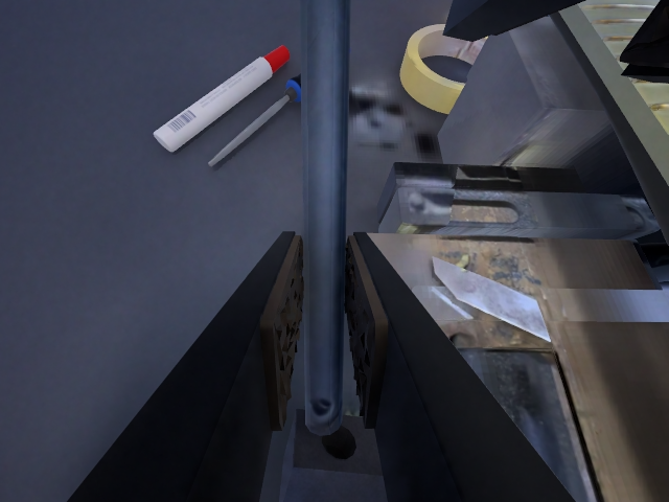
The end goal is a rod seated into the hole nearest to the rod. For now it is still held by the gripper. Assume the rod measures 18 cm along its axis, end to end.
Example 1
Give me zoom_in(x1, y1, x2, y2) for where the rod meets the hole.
zoom_in(210, 232, 480, 502)
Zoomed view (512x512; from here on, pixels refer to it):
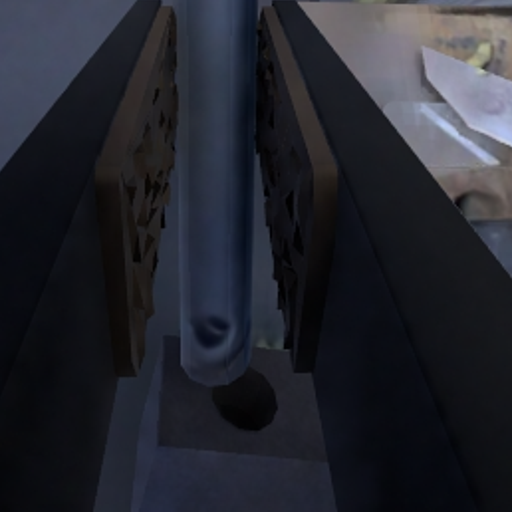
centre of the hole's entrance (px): [244, 395]
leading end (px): [215, 353]
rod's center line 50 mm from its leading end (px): [216, 114]
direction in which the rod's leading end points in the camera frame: [-0.01, 0.98, 0.18]
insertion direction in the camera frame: [-0.25, 0.96, 0.15]
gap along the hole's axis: 13.0 mm
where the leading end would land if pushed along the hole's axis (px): [200, 407]
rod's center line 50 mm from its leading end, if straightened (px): [281, 120]

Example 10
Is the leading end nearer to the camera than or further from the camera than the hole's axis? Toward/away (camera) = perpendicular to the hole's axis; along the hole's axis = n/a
nearer

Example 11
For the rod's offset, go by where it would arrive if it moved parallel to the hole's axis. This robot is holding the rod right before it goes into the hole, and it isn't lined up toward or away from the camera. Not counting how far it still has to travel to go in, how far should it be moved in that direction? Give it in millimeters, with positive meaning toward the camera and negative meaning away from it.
-6.9 mm

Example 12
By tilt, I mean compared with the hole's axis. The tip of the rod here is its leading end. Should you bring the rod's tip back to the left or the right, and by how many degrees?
The left, 12.9°

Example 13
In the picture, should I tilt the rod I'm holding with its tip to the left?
Yes

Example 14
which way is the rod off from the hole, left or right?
left

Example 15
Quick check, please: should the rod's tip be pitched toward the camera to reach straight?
Yes

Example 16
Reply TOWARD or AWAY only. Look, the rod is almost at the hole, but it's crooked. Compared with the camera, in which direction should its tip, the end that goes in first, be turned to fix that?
TOWARD
